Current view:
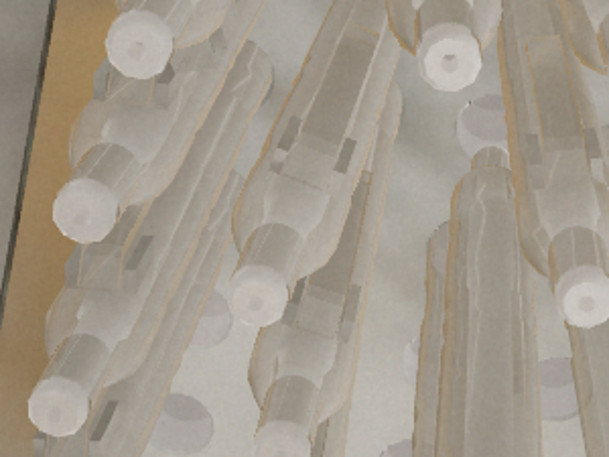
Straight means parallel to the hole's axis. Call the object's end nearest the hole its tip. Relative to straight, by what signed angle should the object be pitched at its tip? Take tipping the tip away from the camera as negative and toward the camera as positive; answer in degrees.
+2°

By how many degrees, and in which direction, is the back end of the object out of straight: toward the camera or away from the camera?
2°, toward the camera

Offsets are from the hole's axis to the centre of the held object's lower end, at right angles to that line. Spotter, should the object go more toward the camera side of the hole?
No

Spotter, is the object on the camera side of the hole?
Yes

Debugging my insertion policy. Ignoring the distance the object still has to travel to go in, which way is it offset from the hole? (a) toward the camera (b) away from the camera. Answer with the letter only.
a
